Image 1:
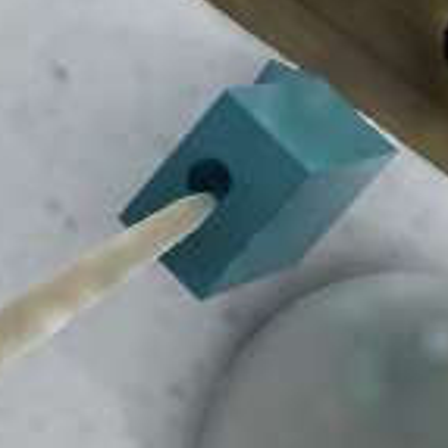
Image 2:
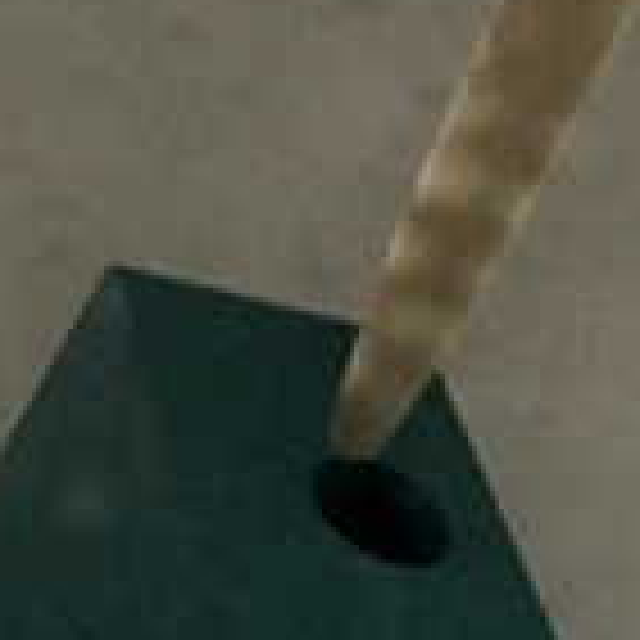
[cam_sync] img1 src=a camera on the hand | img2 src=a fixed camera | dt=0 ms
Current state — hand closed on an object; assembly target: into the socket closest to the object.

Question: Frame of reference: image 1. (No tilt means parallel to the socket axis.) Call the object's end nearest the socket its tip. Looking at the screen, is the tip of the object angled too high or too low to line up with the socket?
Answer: Too high
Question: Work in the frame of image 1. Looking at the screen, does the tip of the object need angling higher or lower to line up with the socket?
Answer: Lower
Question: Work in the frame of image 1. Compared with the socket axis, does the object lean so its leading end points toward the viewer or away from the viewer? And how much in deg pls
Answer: 9° away
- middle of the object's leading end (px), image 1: (208, 200)
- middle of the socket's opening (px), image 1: (208, 181)
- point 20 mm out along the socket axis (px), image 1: (158, 192)
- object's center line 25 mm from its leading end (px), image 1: (171, 224)
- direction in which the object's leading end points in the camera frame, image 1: [0.27, -0.14, 0.95]
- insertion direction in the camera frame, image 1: [0.42, -0.09, 0.90]
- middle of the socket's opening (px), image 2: (381, 510)
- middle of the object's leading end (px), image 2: (349, 448)
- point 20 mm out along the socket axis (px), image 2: (582, 196)
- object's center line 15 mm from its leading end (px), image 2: (462, 217)
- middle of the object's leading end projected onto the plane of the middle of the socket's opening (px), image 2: (329, 479)
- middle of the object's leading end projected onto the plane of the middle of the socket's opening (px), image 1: (213, 198)
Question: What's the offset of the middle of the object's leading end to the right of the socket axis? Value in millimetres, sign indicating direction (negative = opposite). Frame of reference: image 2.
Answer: -3.0
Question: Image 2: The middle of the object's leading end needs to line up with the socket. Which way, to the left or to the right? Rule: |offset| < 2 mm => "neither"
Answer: right
